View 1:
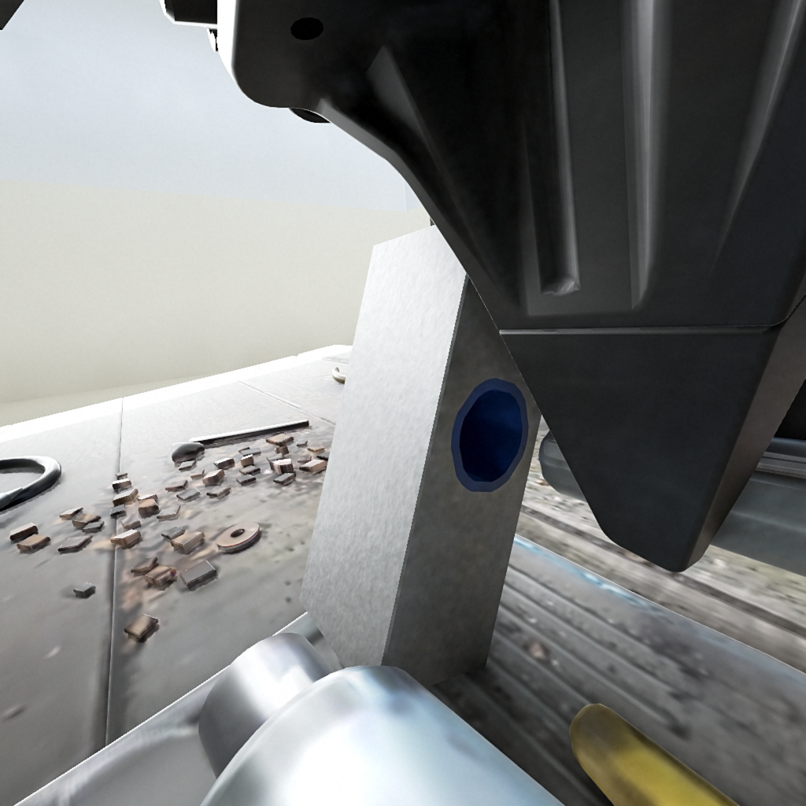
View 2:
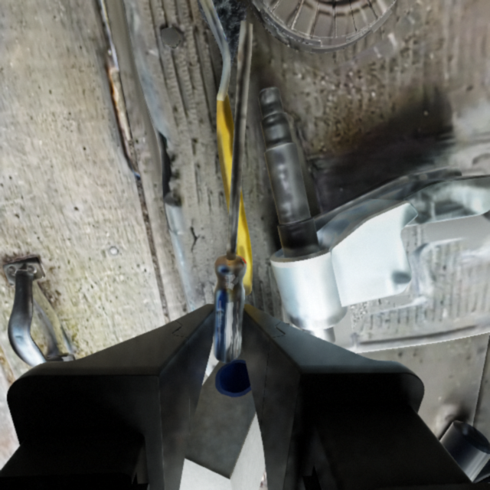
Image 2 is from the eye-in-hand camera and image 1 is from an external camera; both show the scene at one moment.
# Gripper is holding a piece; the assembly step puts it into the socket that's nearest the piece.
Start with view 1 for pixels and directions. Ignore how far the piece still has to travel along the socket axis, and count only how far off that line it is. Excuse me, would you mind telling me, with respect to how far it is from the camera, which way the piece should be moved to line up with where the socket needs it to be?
Nearer the camera

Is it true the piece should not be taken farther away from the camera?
Yes

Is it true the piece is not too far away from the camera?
No

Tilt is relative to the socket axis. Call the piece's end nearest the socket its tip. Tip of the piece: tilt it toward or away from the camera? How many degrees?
Toward, 12°

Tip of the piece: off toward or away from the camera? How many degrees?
Away, 12°

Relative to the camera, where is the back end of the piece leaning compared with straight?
Toward the camera
